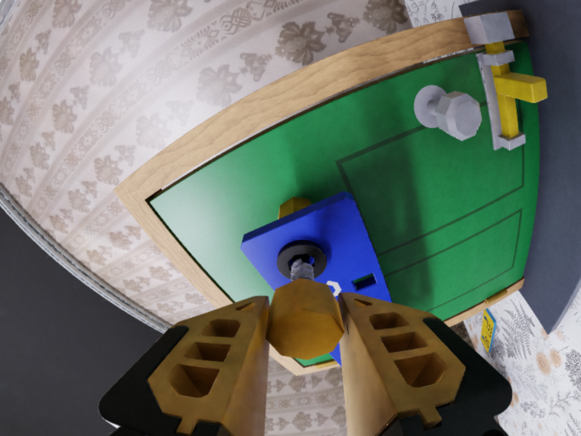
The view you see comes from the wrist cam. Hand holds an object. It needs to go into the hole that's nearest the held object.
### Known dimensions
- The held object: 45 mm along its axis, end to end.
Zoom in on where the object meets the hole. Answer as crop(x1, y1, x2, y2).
crop(260, 220, 370, 330)
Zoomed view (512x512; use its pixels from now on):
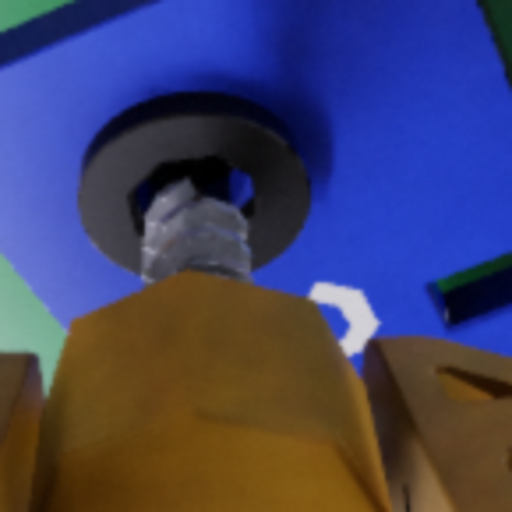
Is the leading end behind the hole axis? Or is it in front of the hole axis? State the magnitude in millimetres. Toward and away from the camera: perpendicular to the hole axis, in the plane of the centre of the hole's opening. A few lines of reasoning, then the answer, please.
Leading end at [194, 217], hole at [194, 206]
Gap along the axis ≈ 2.0 mm
Pushed straight in, it lands at [193, 204]
Its miss has a component of 2.0 px toward the viewer
Scale that way ≈ 7.21 px/mm
Offset = 2.0 / 7.21 = 0.3 mm
=> 0.3 mm in front
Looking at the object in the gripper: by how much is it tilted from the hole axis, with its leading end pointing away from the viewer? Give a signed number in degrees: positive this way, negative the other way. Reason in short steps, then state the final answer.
If it were straight, the object would be seen about 43° from end-on
It's seen about 31° from end-on
Its rear end leans 43 - 31 = 12° toward the viewer, so its leading end points away from the viewer
=> 12
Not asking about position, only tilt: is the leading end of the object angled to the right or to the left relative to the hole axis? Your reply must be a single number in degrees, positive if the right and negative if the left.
0
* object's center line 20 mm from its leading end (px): [199, 336]
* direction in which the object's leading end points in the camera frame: [0.02, -0.34, 0.94]
